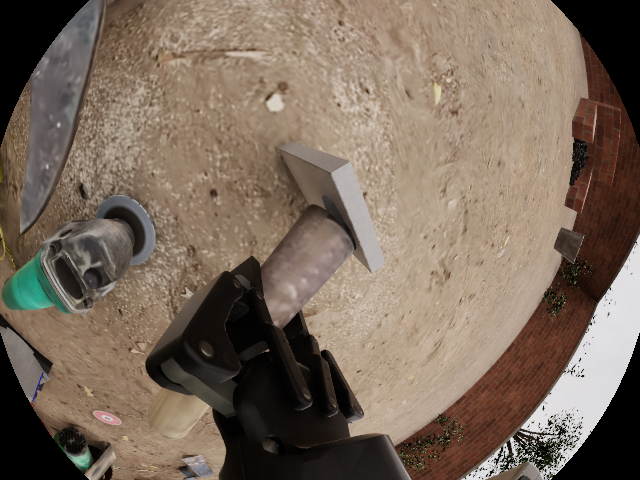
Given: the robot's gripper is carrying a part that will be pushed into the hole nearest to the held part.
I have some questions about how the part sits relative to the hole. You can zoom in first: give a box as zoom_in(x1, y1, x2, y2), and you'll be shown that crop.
zoom_in(210, 150, 390, 330)
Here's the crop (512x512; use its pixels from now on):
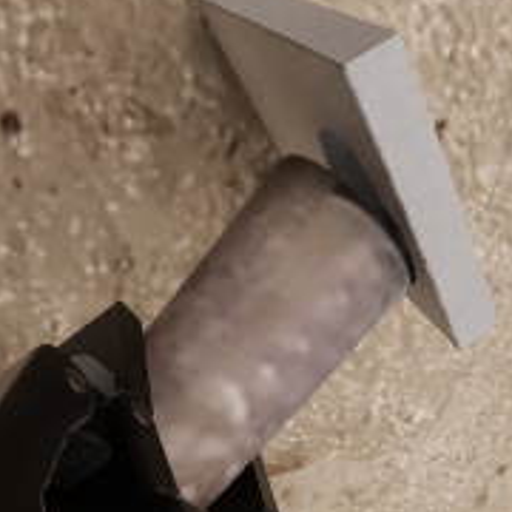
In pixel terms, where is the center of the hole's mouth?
(367, 208)
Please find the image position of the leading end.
(343, 226)
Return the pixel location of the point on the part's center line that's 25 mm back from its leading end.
(288, 292)
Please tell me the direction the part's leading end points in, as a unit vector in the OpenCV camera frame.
[0.61, -0.73, 0.31]
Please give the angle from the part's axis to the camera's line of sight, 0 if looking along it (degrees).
68°
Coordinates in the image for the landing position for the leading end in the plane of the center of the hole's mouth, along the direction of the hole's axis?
(370, 208)
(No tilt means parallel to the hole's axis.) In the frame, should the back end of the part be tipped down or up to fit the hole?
up
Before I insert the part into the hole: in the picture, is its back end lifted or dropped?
Dropped
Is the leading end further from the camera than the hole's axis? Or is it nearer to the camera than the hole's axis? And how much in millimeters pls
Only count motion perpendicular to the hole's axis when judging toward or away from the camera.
Unclear from this view: probably between 13.0 mm nearer and 4.0 mm further. A closer look or another angle would help.
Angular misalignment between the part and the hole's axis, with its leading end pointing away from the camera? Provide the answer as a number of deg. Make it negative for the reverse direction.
+13
